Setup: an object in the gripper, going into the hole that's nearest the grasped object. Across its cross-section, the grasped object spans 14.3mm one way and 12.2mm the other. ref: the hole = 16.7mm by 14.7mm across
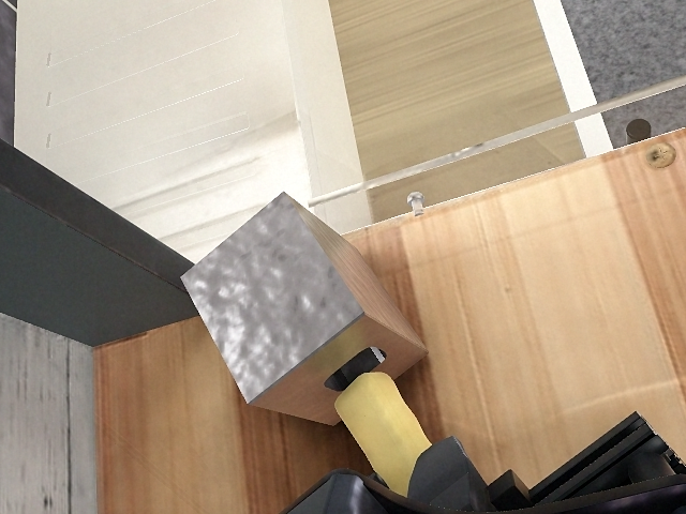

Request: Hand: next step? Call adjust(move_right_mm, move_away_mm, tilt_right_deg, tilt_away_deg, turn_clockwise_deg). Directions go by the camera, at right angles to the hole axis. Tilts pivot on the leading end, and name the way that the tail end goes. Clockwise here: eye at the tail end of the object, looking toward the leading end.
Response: adjust(1.7, 0.2, -1, -1, 20)
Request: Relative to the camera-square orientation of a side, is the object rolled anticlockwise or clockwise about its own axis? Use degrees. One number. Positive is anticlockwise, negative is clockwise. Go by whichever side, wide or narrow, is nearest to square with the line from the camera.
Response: 34
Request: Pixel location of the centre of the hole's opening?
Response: (355, 369)
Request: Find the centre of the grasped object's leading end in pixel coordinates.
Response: (357, 384)
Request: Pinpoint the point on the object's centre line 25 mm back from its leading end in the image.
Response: (412, 469)
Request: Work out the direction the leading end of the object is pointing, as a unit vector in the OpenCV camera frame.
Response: [-0.51, -0.73, 0.46]
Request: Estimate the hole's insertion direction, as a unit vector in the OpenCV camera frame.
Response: [-0.49, -0.73, 0.48]
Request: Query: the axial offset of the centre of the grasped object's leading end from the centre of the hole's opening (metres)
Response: 0.004 m
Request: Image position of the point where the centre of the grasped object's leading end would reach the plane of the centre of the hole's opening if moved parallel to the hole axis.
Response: (349, 372)
